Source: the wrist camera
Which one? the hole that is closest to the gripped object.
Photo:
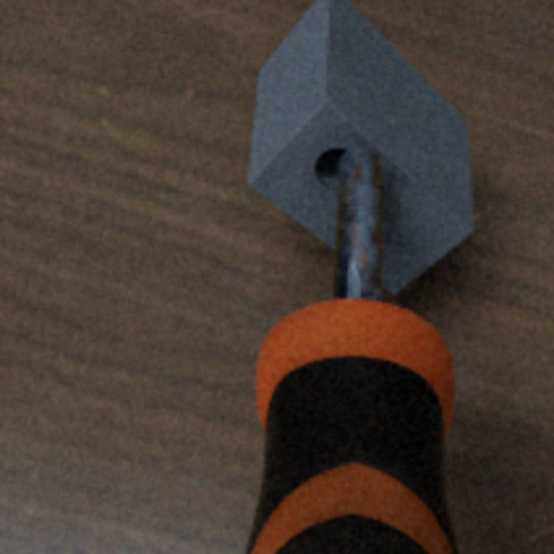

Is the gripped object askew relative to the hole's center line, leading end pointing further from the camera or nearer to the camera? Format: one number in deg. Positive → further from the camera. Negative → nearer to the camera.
0
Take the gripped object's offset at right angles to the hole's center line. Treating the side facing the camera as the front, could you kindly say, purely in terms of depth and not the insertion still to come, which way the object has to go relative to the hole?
Toward the back
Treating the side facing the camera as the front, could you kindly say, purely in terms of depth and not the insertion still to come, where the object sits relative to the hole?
In front of it
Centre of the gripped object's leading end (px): x=360, y=167
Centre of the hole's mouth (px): x=339, y=171
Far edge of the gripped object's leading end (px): x=359, y=186
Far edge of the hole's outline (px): x=339, y=193
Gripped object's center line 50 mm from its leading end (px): x=356, y=373
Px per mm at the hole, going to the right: 5.1
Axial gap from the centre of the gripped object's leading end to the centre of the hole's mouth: 4.2 mm
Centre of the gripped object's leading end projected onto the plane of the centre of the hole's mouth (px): x=360, y=152
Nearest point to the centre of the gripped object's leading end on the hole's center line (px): x=339, y=186
